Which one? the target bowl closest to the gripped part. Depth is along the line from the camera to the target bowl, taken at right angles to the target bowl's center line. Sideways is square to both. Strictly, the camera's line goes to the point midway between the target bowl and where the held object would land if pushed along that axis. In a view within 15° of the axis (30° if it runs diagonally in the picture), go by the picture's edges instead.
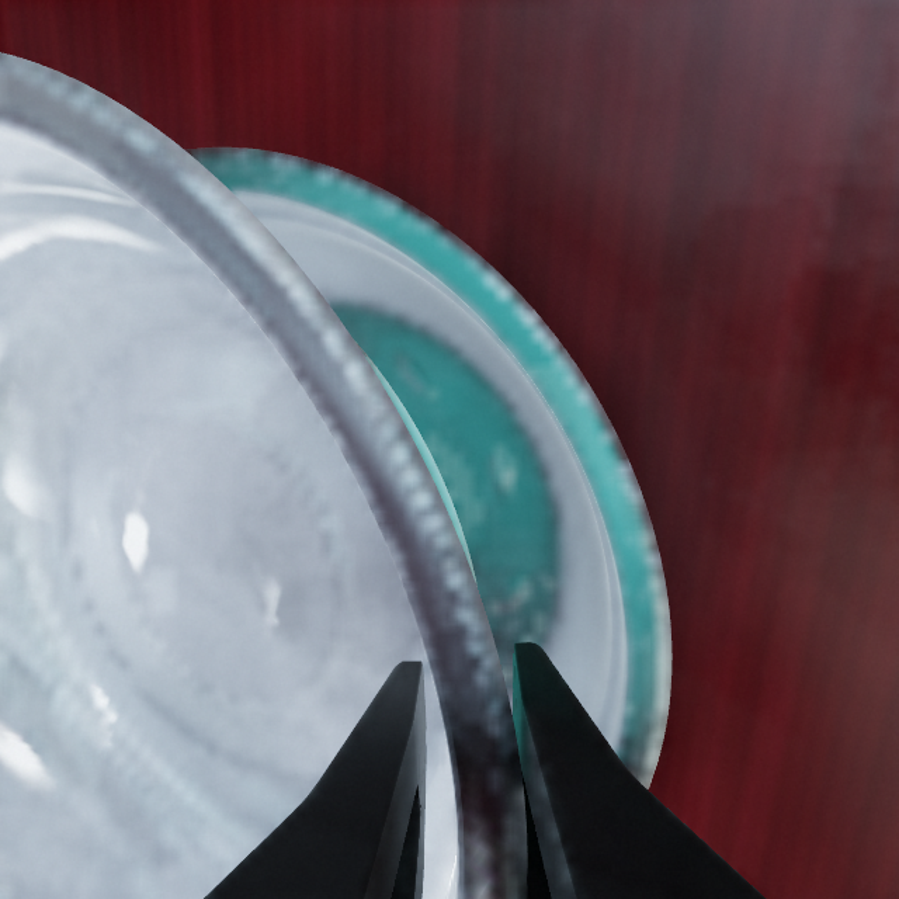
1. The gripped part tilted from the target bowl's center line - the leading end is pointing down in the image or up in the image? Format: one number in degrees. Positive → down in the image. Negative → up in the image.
3
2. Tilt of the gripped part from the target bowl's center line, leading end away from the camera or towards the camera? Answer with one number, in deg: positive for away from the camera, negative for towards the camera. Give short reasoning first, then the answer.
If it were straight, the gripped part would be seen about 48° from end-on
It's seen about 50° from end-on
Its rear end leans 50 - 48 = 2° away from the camera, so its leading end points towards the camera
=> -2
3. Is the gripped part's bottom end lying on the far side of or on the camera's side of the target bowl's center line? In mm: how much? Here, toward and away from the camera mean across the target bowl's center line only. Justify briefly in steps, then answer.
Leading end at (221, 559), target bowl at (246, 591)
Gap along the axis ≈ 13.4 mm
Pushed straight in, it lands at (263, 535)
Its miss has a component of 44.0 px towards the camera
Scale that way ≈ 3.27 px/mm
Offset = 44.0 / 3.27 = 13.5 mm
=> camera's side, 13.5 mm
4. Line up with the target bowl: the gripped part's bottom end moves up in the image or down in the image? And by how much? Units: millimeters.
down, 8.7 mm
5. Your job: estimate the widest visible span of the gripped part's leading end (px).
521 px
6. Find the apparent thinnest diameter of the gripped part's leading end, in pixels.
353 px
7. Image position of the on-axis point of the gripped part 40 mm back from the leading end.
(46, 646)
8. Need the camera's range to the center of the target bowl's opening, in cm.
20.0 cm
